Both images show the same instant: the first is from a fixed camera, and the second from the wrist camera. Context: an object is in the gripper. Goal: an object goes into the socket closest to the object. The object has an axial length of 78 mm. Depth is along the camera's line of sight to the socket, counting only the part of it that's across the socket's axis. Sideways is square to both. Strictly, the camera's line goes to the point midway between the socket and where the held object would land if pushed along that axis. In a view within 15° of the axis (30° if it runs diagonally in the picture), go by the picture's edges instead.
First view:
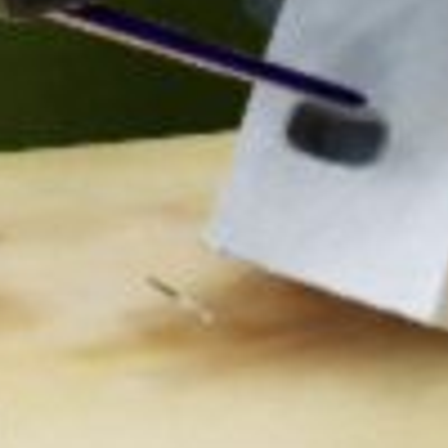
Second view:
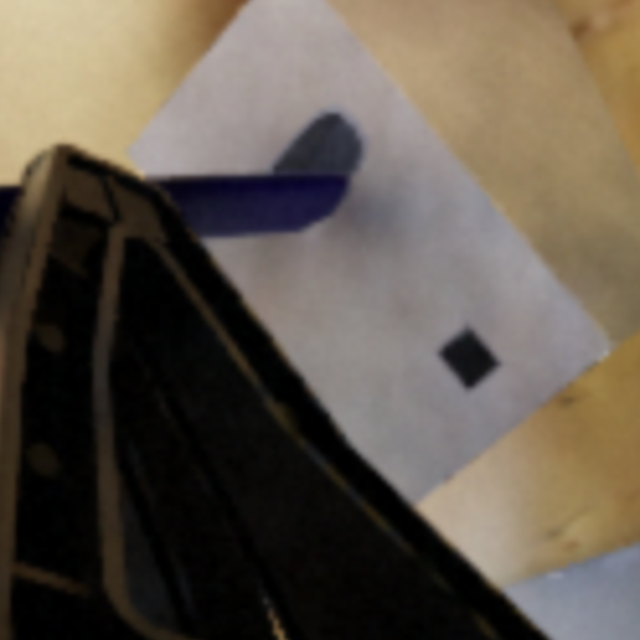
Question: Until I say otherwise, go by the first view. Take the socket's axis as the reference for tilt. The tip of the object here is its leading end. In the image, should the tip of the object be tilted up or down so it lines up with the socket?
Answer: down
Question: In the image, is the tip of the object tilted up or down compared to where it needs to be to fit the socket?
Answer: up
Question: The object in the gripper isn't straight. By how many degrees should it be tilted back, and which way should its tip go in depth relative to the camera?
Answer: 7°, tip away from the camera
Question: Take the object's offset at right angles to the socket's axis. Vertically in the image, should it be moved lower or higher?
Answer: Lower
